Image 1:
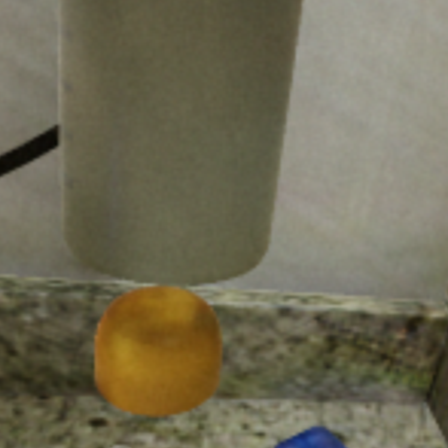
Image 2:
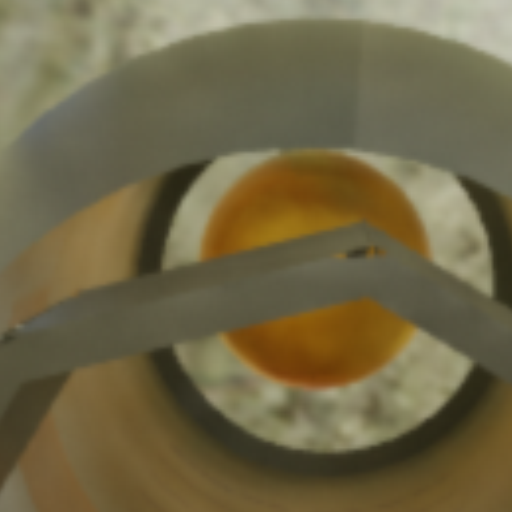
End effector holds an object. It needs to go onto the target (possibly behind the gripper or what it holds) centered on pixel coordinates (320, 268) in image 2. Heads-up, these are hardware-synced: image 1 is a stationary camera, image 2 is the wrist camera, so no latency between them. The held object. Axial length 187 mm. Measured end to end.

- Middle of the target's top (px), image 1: [166, 303]
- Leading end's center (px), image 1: [168, 243]
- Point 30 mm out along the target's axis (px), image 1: [173, 203]
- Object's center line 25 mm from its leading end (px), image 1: [173, 149]
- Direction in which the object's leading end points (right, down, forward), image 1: [-0.12, 0.90, 0.42]
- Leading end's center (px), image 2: [326, 282]
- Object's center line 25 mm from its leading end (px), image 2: [325, 298]
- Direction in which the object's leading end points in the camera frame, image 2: [0.03, 0.12, 0.99]
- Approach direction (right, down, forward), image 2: [-0.03, 0.12, 0.99]
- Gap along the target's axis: 18.7 mm
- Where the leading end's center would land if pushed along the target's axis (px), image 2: [320, 272]
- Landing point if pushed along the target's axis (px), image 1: [163, 304]
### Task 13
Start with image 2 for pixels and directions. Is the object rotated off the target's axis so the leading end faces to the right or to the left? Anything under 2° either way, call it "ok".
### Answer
Right
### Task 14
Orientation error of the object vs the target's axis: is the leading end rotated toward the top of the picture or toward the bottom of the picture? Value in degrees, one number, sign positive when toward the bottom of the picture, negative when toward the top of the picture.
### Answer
-0.3
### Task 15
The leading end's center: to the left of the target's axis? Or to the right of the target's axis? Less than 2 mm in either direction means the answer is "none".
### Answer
none
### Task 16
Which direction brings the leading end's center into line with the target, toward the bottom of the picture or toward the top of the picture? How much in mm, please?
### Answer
0.6 mm up
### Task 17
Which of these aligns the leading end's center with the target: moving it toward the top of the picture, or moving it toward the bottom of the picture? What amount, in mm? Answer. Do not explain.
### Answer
0.6 mm up
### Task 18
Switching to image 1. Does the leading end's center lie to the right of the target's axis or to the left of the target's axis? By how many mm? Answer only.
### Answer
0.6 mm left
